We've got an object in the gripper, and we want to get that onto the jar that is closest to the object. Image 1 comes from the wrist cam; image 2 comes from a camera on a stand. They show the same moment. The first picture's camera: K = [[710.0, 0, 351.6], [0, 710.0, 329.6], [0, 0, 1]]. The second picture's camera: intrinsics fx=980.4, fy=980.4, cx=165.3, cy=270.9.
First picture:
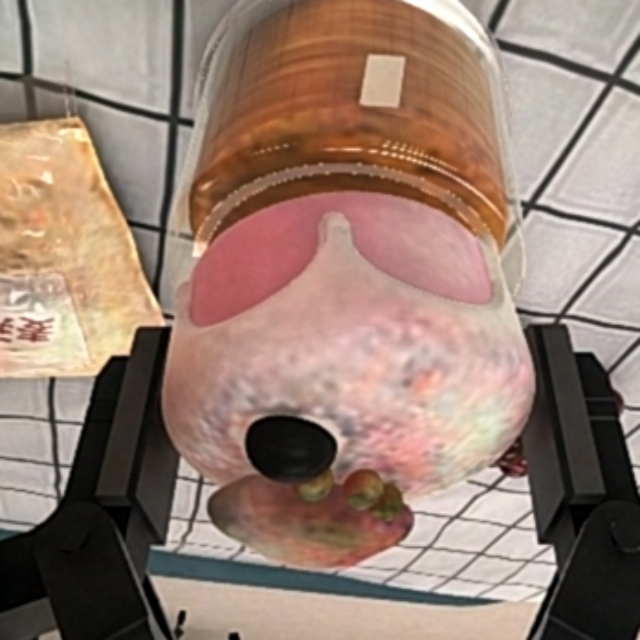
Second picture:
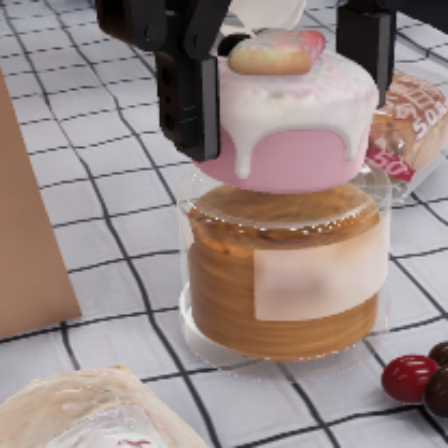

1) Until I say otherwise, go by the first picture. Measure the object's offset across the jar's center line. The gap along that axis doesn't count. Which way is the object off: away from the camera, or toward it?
toward
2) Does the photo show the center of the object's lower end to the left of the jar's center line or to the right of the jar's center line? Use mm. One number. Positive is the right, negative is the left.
0.3
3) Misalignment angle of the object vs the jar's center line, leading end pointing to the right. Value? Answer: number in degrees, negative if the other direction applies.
-5.9
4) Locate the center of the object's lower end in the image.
(346, 293)
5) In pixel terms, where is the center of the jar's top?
(345, 284)
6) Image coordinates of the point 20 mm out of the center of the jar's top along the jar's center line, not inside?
(342, 357)
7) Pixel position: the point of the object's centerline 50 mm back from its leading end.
(366, 515)
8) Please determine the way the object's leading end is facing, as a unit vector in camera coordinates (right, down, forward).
[-0.07, -0.80, 0.59]
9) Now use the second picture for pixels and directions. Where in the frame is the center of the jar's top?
(282, 181)
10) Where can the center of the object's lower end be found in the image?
(276, 161)
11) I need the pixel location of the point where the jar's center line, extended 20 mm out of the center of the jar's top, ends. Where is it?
(281, 132)
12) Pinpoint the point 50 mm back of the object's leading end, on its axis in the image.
(286, 30)
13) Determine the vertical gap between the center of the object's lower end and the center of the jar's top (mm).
6.5 mm
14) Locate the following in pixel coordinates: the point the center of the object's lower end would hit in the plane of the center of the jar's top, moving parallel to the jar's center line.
(276, 176)
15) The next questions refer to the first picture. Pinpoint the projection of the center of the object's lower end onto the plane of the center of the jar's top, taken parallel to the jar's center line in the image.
(347, 271)
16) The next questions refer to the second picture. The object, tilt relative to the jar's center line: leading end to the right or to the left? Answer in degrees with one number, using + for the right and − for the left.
-5.2
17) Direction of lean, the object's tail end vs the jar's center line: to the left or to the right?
Right
